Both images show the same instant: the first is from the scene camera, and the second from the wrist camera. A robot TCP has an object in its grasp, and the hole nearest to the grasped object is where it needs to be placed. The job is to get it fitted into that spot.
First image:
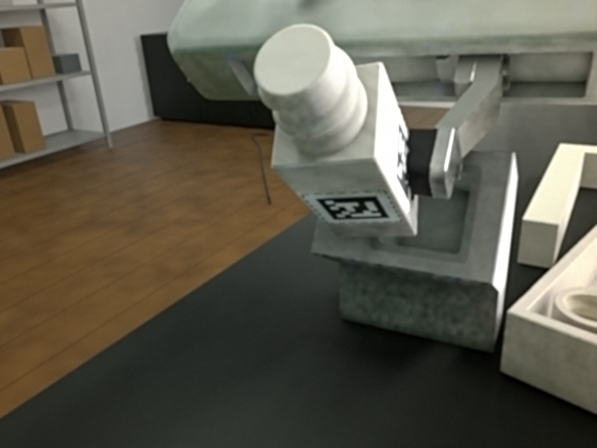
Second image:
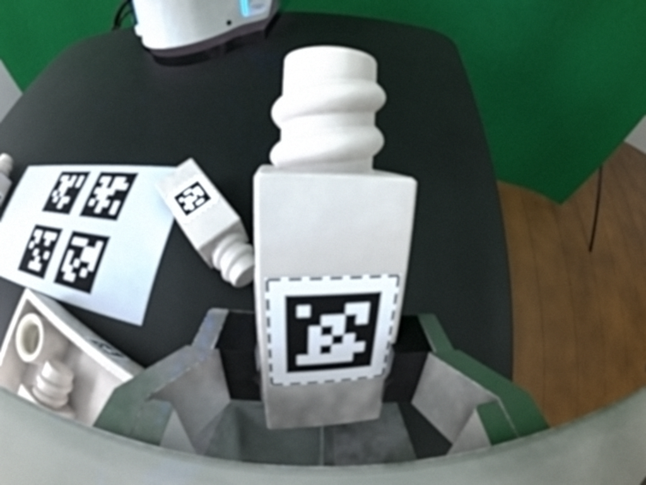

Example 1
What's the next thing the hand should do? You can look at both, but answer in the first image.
Swing the object's rear end 2.7 deg left and 8.5 deg toward the bottom of the picture, pivoting on its leading end. Turn it 9.9 deg clockwise, as seen from its rear end. Shift the object 13.6 mm right. Then slide it straight in.

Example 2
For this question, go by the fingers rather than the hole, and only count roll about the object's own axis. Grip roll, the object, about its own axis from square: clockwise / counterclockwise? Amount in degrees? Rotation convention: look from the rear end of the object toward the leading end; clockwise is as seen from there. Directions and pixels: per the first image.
8.4 deg counterclockwise

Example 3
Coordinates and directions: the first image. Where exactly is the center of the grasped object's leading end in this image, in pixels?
(377, 199)

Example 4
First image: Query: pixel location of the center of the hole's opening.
(424, 208)

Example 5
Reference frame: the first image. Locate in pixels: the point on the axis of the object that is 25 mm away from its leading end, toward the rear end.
(360, 171)

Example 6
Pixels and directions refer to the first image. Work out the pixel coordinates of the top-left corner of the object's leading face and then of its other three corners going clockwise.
(342, 166), (418, 160), (416, 236), (336, 237)

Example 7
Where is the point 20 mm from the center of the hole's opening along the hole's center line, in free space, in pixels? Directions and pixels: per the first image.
(414, 197)

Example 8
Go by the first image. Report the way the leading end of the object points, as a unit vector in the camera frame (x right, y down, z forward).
[0.36, 0.33, 0.87]

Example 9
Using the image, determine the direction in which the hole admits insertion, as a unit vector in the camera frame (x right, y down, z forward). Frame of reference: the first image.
[0.41, 0.19, 0.89]

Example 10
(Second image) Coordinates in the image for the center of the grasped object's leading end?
(316, 389)

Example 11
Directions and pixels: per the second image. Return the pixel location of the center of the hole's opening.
(272, 440)

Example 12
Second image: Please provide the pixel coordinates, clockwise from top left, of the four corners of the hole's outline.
(235, 405), (322, 413), (323, 481), (210, 468)

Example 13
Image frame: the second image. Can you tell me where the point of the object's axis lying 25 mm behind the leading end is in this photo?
(319, 319)

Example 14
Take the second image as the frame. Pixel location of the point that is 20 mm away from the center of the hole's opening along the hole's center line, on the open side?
(270, 393)

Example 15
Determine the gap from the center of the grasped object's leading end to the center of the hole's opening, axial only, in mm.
20.9

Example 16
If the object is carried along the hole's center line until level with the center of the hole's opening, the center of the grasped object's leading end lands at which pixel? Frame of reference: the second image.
(313, 438)

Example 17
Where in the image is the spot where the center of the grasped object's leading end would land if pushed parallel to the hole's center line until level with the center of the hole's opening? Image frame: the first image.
(391, 211)

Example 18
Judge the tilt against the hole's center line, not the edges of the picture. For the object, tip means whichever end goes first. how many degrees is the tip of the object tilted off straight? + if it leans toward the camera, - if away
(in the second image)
-8.8°
